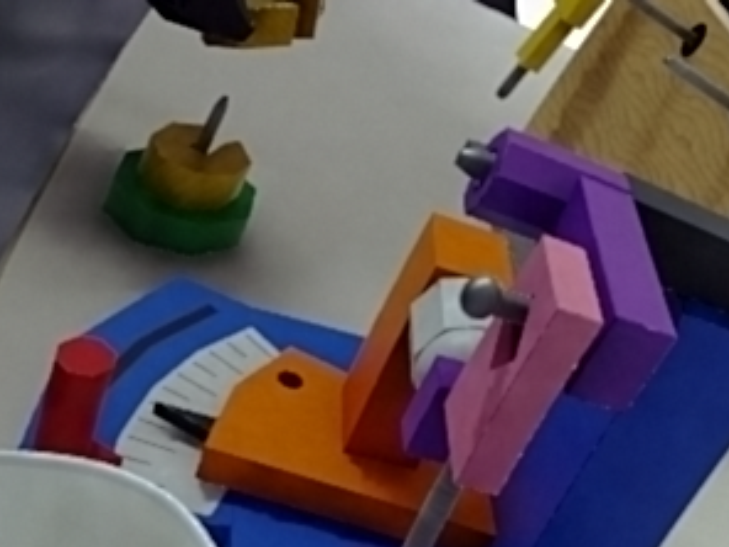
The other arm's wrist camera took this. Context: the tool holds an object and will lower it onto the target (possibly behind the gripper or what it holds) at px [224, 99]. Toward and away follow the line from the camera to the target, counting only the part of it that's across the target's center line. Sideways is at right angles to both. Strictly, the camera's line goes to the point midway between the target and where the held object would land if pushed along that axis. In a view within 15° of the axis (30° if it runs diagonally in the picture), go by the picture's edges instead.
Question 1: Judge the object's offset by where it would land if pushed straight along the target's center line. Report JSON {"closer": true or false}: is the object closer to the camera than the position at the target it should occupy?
{"closer": true}

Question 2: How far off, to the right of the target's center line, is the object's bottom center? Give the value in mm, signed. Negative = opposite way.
+1.0

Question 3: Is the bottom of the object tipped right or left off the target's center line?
right
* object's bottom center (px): (256, 38)
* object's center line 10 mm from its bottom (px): (262, 7)
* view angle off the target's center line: 68°
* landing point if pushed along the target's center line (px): (225, 104)
